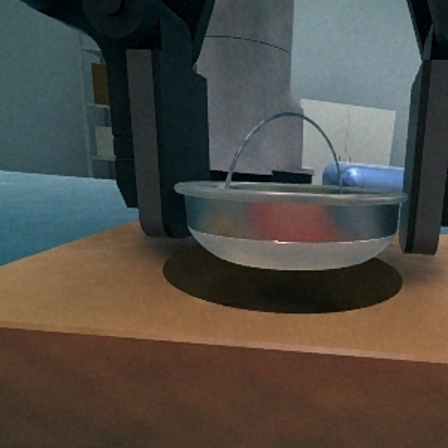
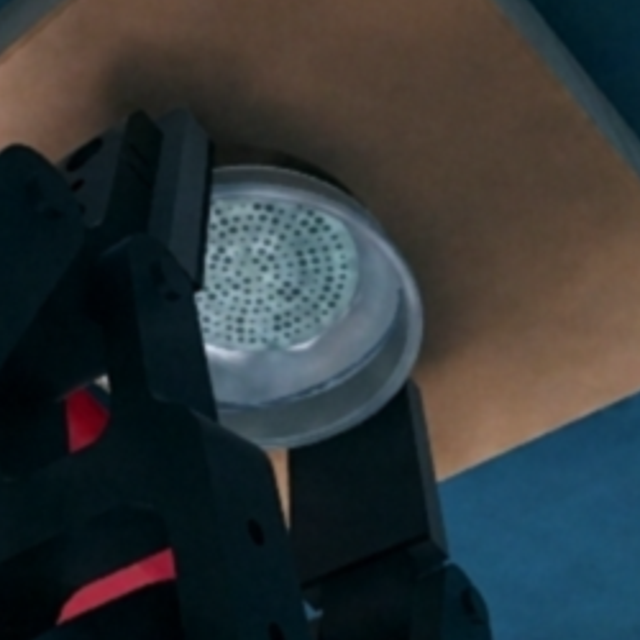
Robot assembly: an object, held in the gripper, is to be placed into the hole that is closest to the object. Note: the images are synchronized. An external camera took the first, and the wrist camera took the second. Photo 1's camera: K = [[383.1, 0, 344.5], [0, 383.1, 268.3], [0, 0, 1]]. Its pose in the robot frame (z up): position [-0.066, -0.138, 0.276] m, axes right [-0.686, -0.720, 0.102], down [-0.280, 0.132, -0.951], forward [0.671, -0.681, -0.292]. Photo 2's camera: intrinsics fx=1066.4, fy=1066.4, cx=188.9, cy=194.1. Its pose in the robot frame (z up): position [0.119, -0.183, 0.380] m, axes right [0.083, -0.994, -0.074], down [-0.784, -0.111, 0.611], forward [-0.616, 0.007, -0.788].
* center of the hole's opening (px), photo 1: (288, 266)
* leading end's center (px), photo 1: (295, 252)
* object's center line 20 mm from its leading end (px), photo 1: (296, 166)
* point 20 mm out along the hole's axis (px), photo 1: (294, 176)
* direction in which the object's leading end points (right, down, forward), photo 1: [-0.05, 0.97, 0.24]
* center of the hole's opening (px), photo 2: (225, 272)
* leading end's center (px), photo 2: (250, 269)
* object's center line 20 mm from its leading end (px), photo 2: (248, 353)
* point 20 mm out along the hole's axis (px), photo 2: (219, 361)
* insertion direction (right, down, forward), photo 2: [0.07, -0.61, 0.79]
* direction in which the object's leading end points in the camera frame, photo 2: [0.07, -0.55, 0.83]
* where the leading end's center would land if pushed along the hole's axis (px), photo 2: (251, 261)
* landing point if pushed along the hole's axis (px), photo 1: (294, 260)

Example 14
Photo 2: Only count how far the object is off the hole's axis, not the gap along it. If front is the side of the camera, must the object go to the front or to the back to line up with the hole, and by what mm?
To the back, 2.7 mm.

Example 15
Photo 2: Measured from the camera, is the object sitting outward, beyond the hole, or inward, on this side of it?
Inward

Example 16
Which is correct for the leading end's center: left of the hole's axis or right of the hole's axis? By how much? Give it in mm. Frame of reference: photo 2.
4.1 mm right

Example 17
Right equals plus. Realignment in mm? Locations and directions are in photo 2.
-4.1 mm

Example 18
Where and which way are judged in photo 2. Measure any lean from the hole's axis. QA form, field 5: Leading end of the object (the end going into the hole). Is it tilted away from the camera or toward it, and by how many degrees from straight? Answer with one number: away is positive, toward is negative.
4°

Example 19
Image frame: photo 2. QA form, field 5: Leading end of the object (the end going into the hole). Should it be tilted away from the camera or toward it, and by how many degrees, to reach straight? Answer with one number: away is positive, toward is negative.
-4°

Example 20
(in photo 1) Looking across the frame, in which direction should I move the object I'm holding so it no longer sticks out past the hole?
To the left.
